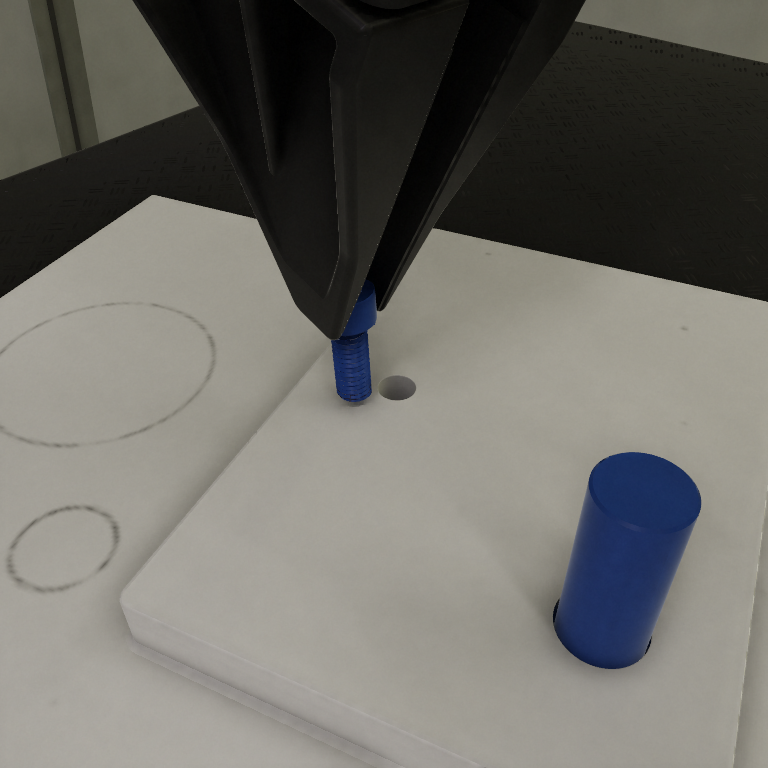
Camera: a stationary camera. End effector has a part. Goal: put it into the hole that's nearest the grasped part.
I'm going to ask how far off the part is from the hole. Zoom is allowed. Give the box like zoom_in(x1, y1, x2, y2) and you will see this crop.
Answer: zoom_in(270, 250, 490, 470)
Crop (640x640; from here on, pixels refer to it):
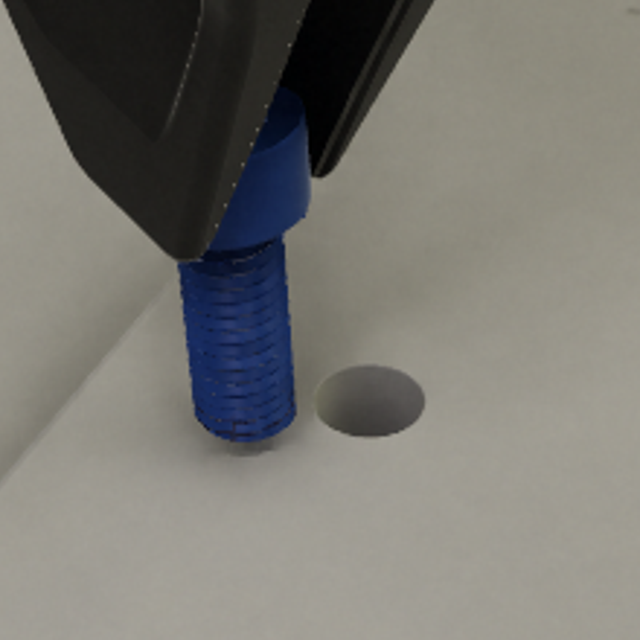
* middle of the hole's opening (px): (368, 399)
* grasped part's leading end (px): (245, 410)
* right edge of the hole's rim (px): (424, 398)
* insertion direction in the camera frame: [0.01, 0.76, 0.65]
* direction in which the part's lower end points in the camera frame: [0.06, 0.77, 0.63]
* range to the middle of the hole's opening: 18.8 cm
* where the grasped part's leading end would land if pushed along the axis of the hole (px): (246, 429)
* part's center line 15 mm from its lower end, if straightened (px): (239, 261)
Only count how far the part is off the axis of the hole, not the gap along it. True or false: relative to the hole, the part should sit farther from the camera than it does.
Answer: True
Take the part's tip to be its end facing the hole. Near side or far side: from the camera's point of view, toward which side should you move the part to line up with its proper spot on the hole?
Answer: Far side
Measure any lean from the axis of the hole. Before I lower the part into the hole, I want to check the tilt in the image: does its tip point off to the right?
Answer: Yes
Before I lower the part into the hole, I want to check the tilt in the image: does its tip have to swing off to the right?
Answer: No
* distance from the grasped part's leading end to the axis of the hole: 11 mm
